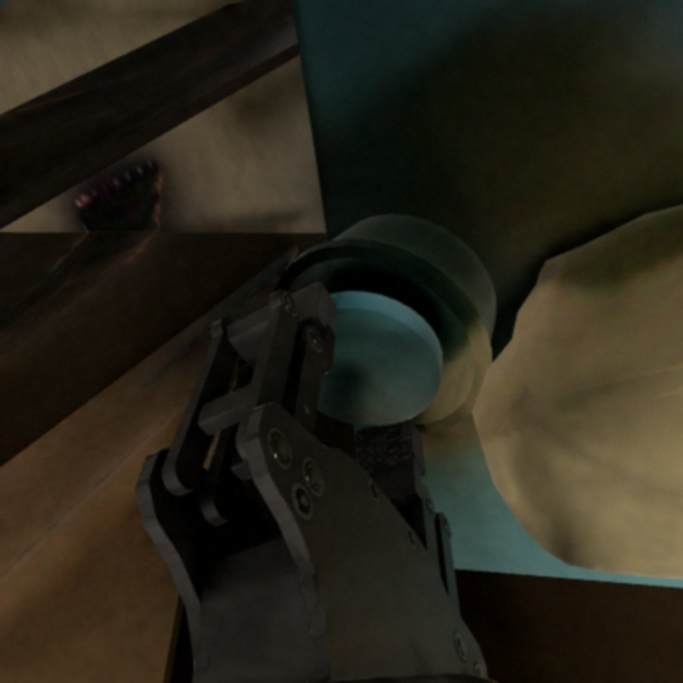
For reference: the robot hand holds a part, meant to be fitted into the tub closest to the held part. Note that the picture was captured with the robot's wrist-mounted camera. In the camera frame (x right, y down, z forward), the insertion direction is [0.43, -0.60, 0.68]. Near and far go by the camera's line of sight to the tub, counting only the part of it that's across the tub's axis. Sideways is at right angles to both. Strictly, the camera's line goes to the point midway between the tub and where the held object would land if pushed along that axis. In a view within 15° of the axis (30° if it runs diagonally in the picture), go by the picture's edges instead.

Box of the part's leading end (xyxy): [292, 288, 441, 402]
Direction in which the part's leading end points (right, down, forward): [0.20, -0.65, 0.73]

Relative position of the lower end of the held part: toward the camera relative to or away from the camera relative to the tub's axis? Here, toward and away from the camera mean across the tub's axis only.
Toward

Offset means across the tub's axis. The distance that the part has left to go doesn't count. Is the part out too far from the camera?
No
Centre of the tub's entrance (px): [373, 347]
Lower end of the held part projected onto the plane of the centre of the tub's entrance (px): [383, 322]
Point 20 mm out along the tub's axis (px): [346, 389]
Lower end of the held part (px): [365, 349]
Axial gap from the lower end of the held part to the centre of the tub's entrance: 13 mm
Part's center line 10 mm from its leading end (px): [358, 373]

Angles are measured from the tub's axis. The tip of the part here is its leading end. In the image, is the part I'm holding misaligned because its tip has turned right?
No

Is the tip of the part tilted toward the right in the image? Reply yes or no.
no
